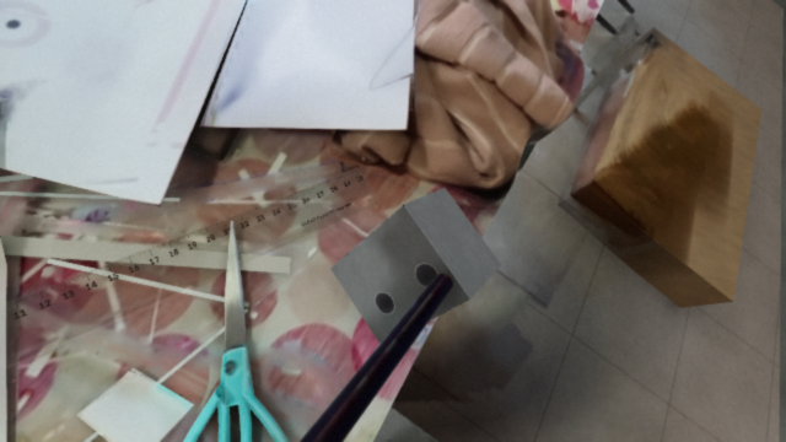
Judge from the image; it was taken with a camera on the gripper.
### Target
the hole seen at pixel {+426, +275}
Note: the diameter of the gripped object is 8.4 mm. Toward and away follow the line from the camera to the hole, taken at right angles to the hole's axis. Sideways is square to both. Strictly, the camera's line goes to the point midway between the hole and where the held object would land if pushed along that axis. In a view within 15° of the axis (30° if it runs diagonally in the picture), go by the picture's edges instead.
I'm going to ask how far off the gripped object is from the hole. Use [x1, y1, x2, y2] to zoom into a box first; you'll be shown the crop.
[390, 220, 520, 350]
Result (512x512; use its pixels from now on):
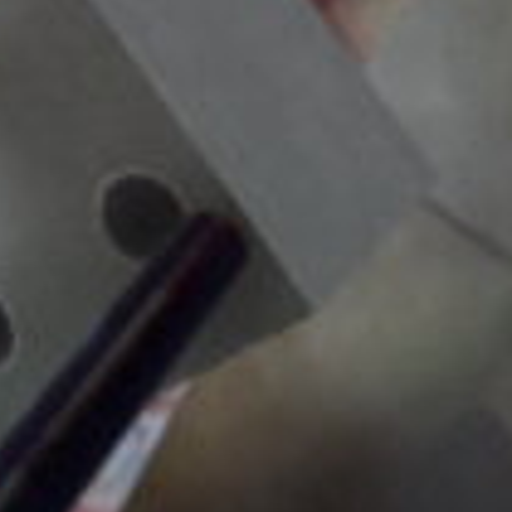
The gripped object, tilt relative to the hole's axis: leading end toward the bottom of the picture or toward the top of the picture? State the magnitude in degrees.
up, 7 deg
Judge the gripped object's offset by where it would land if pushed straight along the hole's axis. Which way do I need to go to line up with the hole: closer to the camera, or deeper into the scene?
Deeper into the scene.
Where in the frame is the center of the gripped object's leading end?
(213, 244)
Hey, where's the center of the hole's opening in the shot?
(142, 219)
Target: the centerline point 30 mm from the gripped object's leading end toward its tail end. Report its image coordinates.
(87, 406)
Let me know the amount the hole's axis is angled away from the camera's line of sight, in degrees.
36 deg
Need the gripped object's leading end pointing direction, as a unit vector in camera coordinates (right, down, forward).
[0.48, -0.35, 0.80]
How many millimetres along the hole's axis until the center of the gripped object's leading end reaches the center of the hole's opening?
4.8 mm
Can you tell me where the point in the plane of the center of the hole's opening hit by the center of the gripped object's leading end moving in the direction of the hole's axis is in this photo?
(232, 228)
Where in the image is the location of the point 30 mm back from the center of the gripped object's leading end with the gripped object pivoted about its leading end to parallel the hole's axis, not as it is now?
(66, 372)
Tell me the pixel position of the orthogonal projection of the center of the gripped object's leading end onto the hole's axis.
(122, 235)
